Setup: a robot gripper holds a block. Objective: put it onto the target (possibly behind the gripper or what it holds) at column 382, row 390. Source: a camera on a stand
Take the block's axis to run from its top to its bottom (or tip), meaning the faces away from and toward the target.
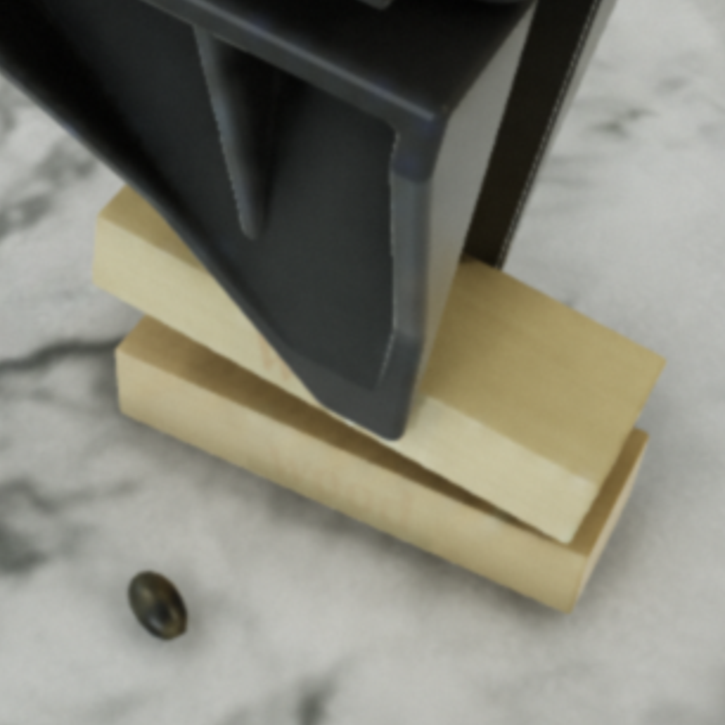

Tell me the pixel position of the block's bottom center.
(366, 352)

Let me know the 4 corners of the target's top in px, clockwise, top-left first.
(202, 241), (653, 431), (588, 562), (109, 350)

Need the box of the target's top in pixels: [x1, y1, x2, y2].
[109, 241, 653, 562]

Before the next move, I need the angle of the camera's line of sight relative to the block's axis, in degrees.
37.8°

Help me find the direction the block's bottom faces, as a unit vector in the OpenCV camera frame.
[-0.21, 0.56, 0.80]

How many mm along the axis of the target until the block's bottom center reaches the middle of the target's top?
8.2 mm

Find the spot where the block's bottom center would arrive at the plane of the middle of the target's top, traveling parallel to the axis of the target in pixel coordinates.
(363, 390)

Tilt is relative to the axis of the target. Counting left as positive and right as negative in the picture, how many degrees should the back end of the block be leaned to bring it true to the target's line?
7.1°

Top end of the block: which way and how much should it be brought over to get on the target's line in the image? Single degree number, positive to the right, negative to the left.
-7.1°

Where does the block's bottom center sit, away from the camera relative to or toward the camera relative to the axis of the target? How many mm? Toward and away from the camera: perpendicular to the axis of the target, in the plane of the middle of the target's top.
Toward, 0.2 mm

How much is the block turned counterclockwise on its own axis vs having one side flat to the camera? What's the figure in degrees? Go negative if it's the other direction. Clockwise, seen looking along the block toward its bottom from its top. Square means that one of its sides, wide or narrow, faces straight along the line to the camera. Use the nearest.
-14.2

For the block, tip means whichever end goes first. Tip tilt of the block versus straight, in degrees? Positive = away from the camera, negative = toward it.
+4.2°

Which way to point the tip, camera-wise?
Toward the camera.
